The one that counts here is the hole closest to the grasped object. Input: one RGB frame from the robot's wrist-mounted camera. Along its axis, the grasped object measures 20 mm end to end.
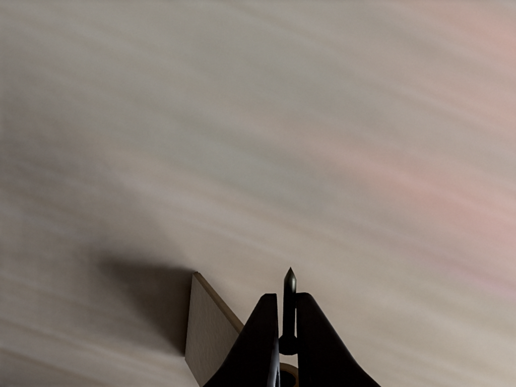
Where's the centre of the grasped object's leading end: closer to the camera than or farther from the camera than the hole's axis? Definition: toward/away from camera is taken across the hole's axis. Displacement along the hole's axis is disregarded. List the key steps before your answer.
Leading end at (288, 347), hole at (282, 379)
Gap along the axis ≈ 10.0 mm
Pushed straight in, it lands at (282, 384)
Its miss has a component of 4.9 px closer to the camera
Scale that way ≈ 2.78 px/mm
Offset = 4.9 / 2.78 = 1.8 mm
Answer: closer

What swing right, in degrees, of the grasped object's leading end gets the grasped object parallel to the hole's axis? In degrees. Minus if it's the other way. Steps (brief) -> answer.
Leading end at (288, 347)
20 mm back along its center line: (290, 266)
If it were straight, that would be at (301, 267)
The difference has a component of 10.7 px left
At about 4.72 px/mm, that's 10.7 / 4.72 = 2.3 mm
Its tail end leans asin(2.3 / 20) = 7° that way, so its leading end points right
Answer: -7
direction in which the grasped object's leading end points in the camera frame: [-0.01, 0.95, 0.30]
